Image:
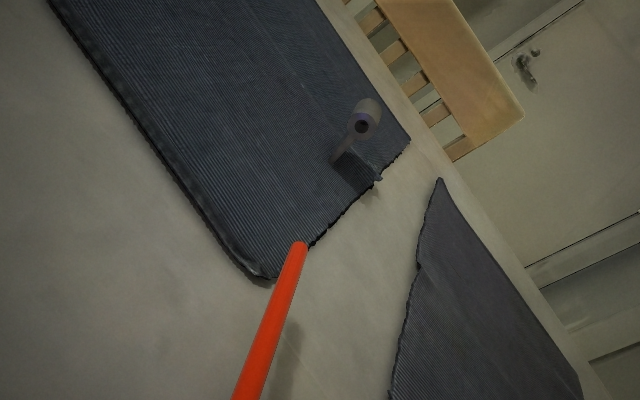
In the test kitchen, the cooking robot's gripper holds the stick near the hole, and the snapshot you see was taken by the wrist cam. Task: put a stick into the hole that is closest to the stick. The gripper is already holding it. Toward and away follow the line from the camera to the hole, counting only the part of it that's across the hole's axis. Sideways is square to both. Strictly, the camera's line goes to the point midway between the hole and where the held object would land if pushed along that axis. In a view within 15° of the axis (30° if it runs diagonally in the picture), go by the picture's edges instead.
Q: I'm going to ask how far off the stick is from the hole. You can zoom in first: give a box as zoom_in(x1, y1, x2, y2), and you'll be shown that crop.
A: zoom_in(230, 110, 460, 340)
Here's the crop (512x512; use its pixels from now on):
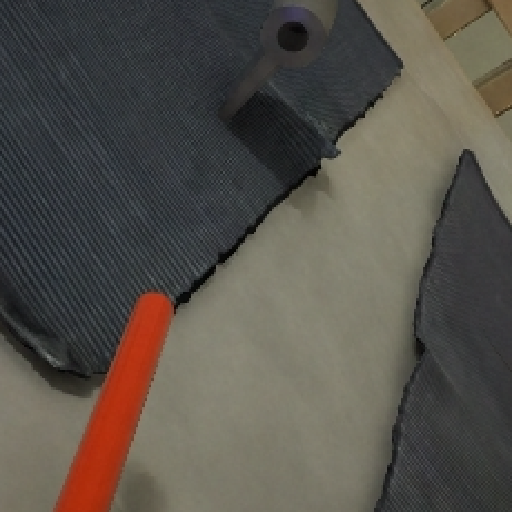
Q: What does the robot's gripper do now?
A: Swing the stick's back end 3° left and 3° away from the camera, pivoting on its leading end. Shift the stick 3 mm right and 8 mm toward the camera. Then slide it straight in.
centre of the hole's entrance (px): [292, 37]
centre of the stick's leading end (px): [154, 308]
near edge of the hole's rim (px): [299, 23]
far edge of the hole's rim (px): [286, 50]
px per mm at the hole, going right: 3.1
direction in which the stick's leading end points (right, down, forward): [0.14, -0.40, 0.90]
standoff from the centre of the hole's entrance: 164 mm
